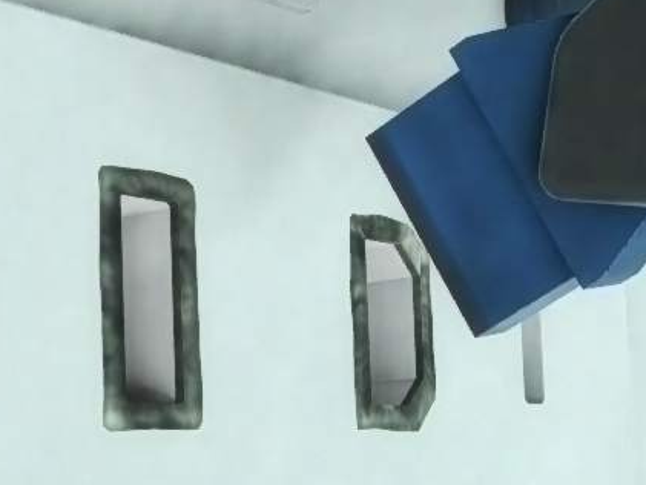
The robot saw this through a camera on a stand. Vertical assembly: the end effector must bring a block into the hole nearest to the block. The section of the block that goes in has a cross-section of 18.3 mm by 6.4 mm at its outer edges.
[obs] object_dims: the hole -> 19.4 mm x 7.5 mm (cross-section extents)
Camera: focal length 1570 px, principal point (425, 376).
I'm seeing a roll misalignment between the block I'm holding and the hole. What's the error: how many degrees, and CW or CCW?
10.9° CCW
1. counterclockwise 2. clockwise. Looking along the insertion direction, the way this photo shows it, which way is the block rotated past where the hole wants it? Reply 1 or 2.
1
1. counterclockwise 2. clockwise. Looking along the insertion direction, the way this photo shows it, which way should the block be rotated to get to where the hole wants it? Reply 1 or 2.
2
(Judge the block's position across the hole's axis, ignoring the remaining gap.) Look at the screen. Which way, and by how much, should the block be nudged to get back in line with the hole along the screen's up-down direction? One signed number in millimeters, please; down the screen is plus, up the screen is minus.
+2 mm
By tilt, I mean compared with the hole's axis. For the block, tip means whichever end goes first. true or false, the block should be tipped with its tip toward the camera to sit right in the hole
false
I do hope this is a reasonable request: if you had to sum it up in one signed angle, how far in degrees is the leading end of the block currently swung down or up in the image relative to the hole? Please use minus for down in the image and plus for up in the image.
-22.7°
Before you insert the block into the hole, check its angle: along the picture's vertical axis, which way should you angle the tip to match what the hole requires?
Up
